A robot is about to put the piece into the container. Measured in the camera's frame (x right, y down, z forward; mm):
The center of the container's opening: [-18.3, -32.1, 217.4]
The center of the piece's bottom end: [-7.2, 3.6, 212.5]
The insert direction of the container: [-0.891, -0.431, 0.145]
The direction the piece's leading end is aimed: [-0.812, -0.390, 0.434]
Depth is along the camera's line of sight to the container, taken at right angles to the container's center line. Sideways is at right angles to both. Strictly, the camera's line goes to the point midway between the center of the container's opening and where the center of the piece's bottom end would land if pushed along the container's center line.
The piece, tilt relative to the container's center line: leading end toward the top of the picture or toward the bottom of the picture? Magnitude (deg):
0.8° down
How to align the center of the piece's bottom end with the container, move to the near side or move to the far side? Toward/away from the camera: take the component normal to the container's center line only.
far side
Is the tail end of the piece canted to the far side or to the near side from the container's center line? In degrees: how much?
17.4° to the near side
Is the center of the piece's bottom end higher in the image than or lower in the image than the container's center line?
lower
